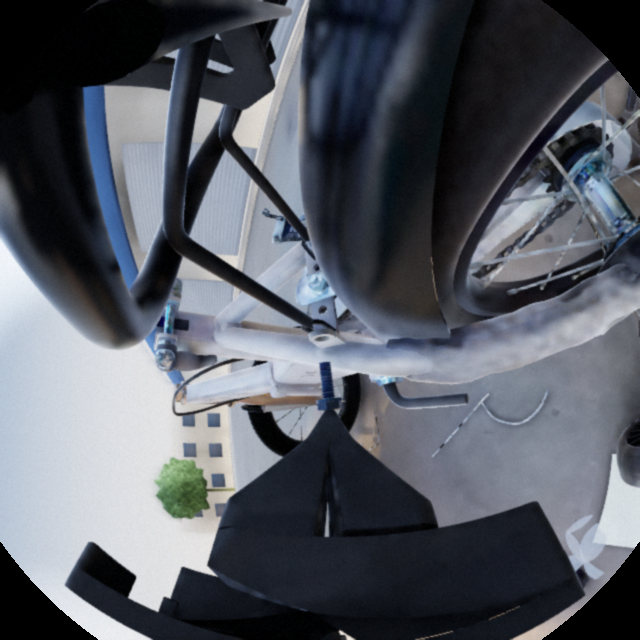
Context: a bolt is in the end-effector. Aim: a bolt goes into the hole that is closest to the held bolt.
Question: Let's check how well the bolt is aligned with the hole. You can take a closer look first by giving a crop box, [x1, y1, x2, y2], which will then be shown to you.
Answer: [270, 320, 380, 430]
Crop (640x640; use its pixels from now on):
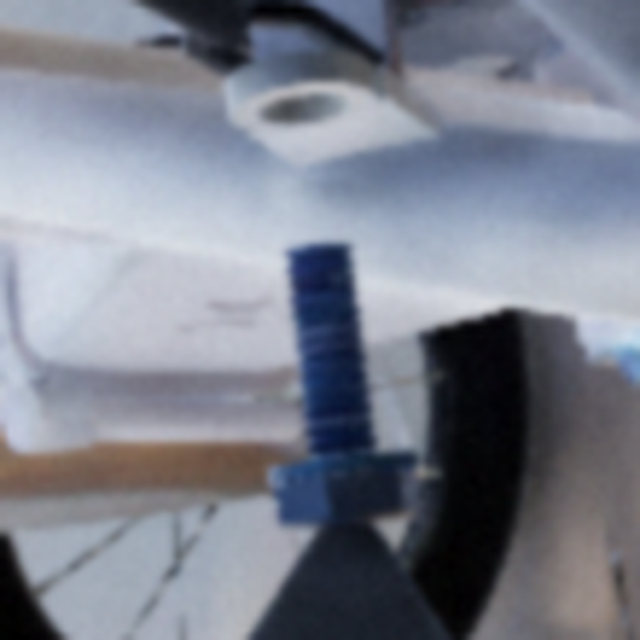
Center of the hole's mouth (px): [303, 109]
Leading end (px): [318, 250]
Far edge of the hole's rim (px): [305, 123]
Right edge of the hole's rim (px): [348, 104]
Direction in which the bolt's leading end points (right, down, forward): [-0.11, -0.92, 0.36]
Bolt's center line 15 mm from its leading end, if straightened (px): [337, 435]
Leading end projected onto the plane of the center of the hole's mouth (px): [304, 122]
